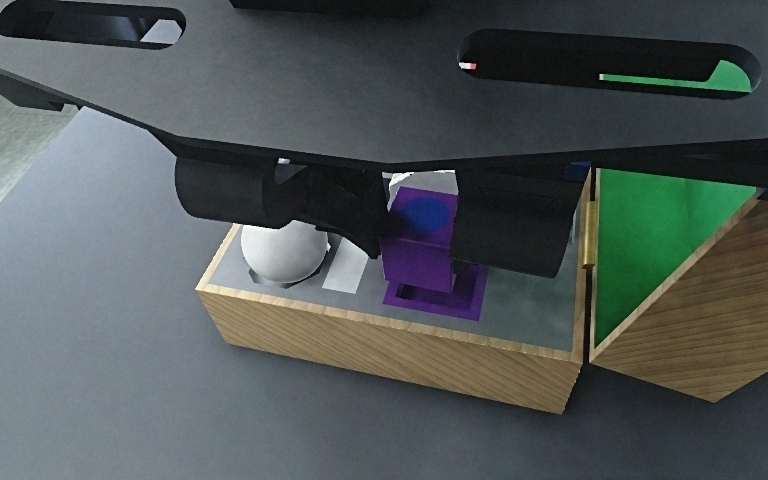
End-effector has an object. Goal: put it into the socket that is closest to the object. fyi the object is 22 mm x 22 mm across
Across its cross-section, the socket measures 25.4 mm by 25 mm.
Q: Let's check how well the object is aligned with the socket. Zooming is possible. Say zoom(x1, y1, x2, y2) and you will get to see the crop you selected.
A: zoom(330, 200, 510, 380)
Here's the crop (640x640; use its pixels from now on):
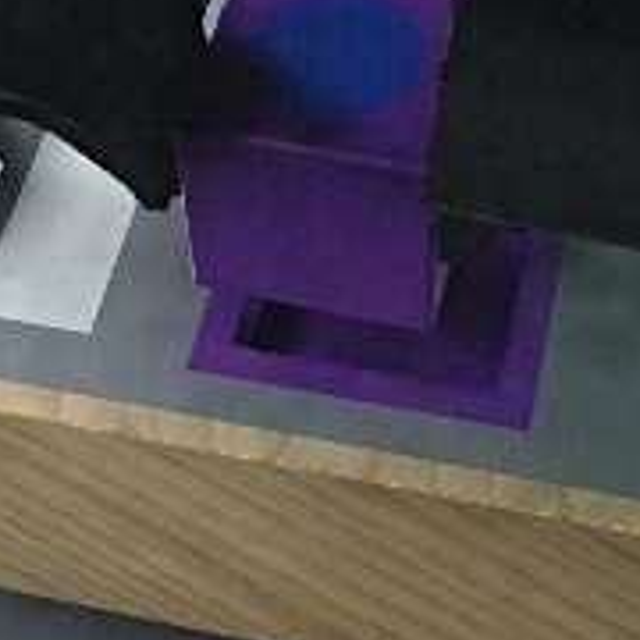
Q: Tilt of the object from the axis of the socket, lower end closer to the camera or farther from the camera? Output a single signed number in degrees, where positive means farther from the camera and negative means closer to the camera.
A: 0
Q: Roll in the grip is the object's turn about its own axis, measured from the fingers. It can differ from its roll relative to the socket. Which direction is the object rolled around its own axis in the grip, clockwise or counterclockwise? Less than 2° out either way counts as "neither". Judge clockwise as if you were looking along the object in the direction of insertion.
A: neither
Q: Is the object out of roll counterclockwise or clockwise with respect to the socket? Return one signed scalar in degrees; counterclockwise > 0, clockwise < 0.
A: -1
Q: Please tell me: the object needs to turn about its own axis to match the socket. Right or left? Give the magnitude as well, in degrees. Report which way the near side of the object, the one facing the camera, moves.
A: Right, 1°
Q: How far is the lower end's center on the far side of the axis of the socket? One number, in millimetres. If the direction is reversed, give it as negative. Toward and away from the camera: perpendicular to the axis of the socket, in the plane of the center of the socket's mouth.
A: -1.9
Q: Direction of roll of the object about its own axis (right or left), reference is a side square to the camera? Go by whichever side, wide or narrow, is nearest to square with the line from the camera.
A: Left
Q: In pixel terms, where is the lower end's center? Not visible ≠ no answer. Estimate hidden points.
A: (341, 217)
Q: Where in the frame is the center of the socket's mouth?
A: (387, 263)
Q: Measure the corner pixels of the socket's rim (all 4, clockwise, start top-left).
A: (292, 145), (541, 187), (495, 395), (226, 343)
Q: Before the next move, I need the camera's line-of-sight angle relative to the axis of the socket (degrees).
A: 37°
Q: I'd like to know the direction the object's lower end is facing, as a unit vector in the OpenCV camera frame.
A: [0.08, 0.65, 0.75]
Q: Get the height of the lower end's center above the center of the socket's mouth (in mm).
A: 9.6 mm
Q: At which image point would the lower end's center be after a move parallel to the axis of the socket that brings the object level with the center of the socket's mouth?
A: (343, 279)
